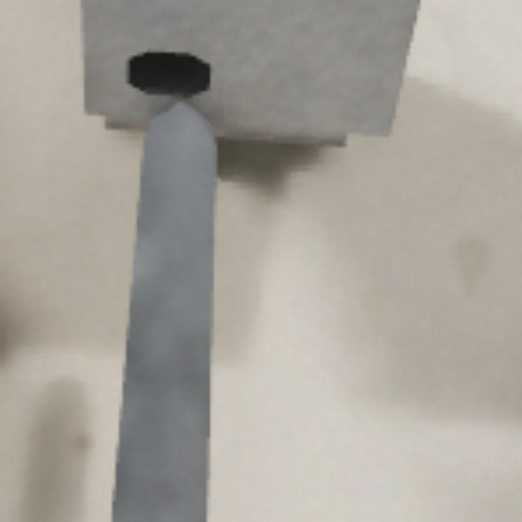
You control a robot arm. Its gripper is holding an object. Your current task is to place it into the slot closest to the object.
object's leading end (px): [181, 117]
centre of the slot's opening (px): [169, 74]
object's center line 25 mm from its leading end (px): [173, 265]
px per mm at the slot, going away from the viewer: 8.9
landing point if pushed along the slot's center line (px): [182, 97]
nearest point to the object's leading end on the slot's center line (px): [167, 94]
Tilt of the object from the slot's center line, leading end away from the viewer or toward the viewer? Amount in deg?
12° toward
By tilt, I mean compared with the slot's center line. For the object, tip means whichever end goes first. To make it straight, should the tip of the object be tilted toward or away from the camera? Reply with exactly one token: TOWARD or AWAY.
AWAY
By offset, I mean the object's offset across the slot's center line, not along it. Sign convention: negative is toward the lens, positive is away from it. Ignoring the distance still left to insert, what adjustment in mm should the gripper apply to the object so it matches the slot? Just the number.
-2.5
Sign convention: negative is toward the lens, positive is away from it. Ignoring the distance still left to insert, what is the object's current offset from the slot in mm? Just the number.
2.5
